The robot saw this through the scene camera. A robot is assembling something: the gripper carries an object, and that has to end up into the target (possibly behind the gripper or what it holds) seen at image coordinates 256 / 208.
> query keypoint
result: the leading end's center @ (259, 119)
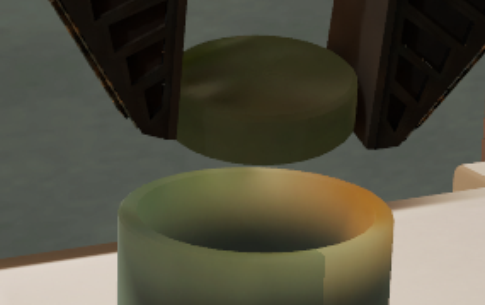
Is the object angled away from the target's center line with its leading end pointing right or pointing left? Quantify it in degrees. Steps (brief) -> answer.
Leading end at (259, 119)
10 mm back along its center line: (261, 52)
If it were straight, that would be at (262, 47)
The difference has a component of 0.6 px left
At about 7.52 px/mm, that's 0.6 / 7.52 = 0.1 mm
Its top leans asin(0.1 / 10) = 1° that way, so its leading end points right
Answer: Right, 1°

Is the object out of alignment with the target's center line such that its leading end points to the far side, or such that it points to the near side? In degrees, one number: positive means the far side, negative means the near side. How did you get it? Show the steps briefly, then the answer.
If it were straight, the object would be seen about 74° from end-on
It's seen about 62° from end-on
Its top leans 74 - 62 = 12° to the near side, so its leading end points to the far side
Answer: 12

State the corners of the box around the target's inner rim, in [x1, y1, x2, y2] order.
[137, 171, 375, 253]

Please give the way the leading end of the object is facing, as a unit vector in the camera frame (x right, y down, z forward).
[-0.05, 0.90, 0.44]

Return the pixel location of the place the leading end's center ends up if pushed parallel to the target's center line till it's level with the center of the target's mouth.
(256, 208)

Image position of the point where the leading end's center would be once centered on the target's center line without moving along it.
(259, 119)
